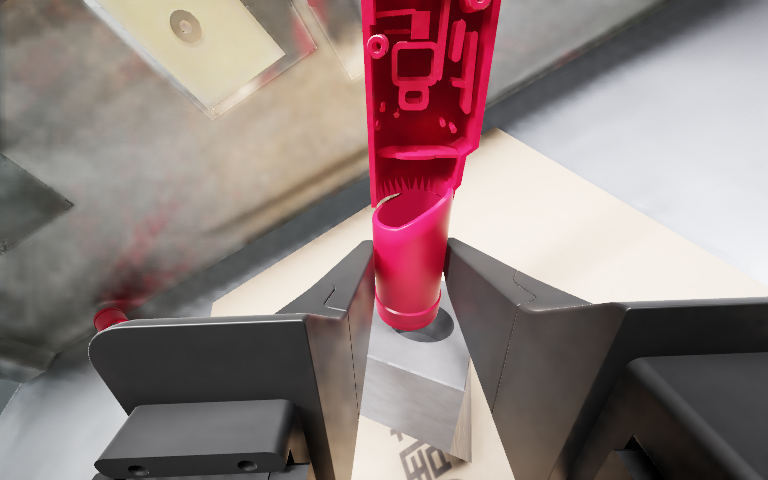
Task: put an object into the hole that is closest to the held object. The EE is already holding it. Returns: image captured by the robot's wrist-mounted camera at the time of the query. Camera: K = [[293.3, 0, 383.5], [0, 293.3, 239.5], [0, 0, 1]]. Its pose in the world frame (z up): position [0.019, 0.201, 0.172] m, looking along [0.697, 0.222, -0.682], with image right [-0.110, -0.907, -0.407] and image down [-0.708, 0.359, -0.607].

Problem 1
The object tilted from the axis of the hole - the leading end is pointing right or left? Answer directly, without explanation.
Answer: Right

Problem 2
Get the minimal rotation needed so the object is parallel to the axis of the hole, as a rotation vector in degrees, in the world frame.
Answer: [7, 12, 4]

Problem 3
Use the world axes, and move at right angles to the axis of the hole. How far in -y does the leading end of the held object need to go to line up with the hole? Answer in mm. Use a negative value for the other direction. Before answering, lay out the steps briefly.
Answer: Move right ≈ 6.5 mm, along [-0.30, -0.87, -0.39]
Move away from the camera ≈ 0.8 mm, along [0.88, -0.09, -0.48]
y: 6.5 × -0.87 + 0.8 × -0.09 = -5.7 mm
So: 5.7

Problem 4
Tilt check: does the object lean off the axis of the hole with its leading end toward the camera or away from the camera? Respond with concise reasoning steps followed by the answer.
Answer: If it were straight, the object would be seen about 56° from end-on
It's seen about 42° from end-on
Its back end leans 56 - 42 = 14° toward the camera, so its leading end points away from the camera
So: Away

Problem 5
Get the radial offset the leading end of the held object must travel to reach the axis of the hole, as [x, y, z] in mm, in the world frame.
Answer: [-1.2, -5.7, -2.9]

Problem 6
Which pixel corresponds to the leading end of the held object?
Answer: (407,306)

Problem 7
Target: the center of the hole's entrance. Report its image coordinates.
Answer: (420,319)

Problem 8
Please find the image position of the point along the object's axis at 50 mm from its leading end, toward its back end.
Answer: (411,201)

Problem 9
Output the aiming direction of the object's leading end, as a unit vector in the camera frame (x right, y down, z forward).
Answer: [0.02, 0.81, 0.59]

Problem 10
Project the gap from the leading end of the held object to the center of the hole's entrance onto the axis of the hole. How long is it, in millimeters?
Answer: 6.1 mm

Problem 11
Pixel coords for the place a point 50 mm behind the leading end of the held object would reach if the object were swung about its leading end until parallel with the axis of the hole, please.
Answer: (421,189)

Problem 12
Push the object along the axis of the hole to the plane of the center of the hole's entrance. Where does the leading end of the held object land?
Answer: (405,317)
